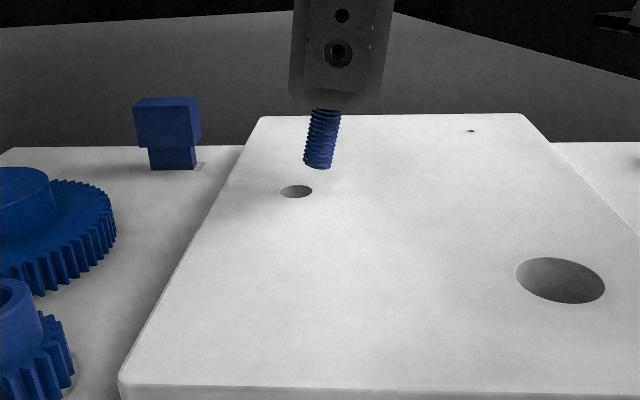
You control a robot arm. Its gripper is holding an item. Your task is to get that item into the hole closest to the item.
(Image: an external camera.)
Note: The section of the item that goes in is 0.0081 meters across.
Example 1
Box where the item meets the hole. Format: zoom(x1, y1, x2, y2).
zoom(250, 80, 410, 240)
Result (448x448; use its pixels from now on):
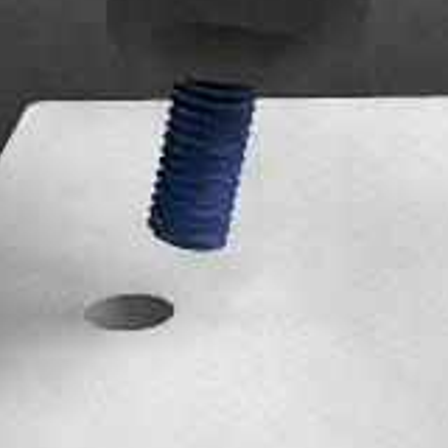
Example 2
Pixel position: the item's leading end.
(186, 234)
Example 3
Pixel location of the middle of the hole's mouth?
(128, 311)
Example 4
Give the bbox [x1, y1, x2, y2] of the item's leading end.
[145, 216, 227, 252]
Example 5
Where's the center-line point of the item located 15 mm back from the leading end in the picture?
(215, 90)
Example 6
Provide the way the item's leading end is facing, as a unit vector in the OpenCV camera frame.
[-0.19, 0.88, 0.44]
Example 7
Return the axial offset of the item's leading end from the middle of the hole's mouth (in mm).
8.2 mm
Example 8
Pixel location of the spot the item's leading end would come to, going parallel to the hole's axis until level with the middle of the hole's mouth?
(189, 308)
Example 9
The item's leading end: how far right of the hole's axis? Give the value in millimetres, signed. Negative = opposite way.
6.1
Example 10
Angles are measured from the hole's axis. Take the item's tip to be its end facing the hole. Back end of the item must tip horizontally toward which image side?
Left
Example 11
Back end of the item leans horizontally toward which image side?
Right
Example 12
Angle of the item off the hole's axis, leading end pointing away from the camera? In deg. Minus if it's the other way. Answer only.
2
